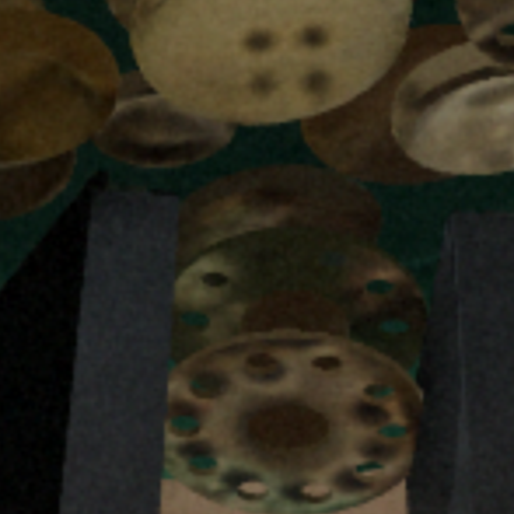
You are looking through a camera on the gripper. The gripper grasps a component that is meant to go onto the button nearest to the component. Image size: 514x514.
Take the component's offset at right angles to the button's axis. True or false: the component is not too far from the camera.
True

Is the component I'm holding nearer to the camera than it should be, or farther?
It's nearer than it should be.

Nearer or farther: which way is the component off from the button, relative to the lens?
Nearer

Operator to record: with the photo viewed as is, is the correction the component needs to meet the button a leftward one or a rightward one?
Leftward

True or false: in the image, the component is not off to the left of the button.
True

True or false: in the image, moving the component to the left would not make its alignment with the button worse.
True

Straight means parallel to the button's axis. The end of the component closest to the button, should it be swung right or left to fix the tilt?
It should be swung left.

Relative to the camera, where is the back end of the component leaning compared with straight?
Toward the camera
